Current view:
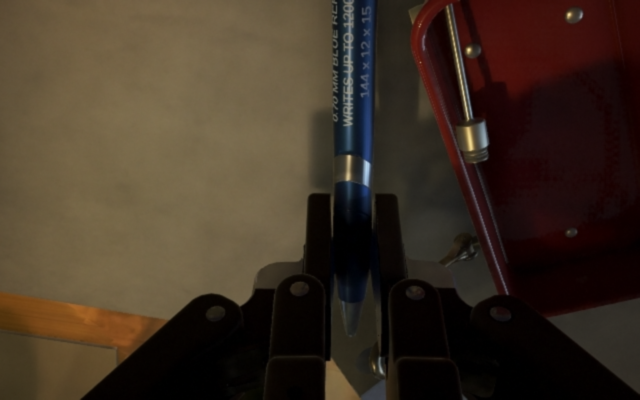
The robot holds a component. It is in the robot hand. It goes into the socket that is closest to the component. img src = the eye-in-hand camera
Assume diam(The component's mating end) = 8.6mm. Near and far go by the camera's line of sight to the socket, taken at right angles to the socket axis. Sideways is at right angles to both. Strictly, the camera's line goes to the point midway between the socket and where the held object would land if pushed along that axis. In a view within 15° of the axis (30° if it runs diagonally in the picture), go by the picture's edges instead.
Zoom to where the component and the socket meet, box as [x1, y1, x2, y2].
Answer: [250, 230, 420, 400]
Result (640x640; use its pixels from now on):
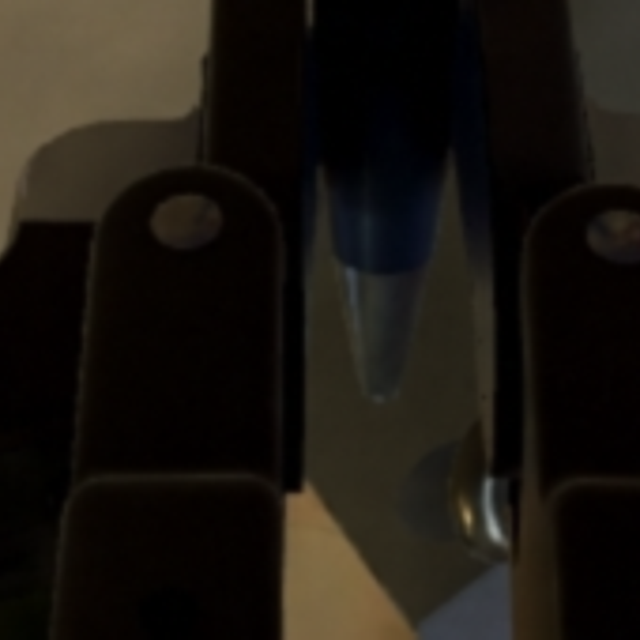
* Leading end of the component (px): (380, 393)
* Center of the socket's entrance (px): (454, 489)
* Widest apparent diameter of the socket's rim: 125 px
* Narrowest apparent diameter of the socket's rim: 90 px
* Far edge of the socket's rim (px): (429, 452)
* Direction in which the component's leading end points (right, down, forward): [0.01, 0.89, 0.45]
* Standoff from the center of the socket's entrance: 7.8 mm
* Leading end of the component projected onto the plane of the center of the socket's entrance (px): (418, 452)
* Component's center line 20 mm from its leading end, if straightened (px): (274, 230)
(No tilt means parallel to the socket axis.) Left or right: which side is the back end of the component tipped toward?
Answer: Right
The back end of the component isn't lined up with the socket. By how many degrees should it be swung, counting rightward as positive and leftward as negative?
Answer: -26°
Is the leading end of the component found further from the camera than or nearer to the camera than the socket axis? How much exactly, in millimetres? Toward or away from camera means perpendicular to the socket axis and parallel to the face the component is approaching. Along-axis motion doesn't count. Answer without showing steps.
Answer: Further, 5.9 mm
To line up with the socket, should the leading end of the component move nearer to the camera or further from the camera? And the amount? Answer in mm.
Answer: Nearer, 5.9 mm
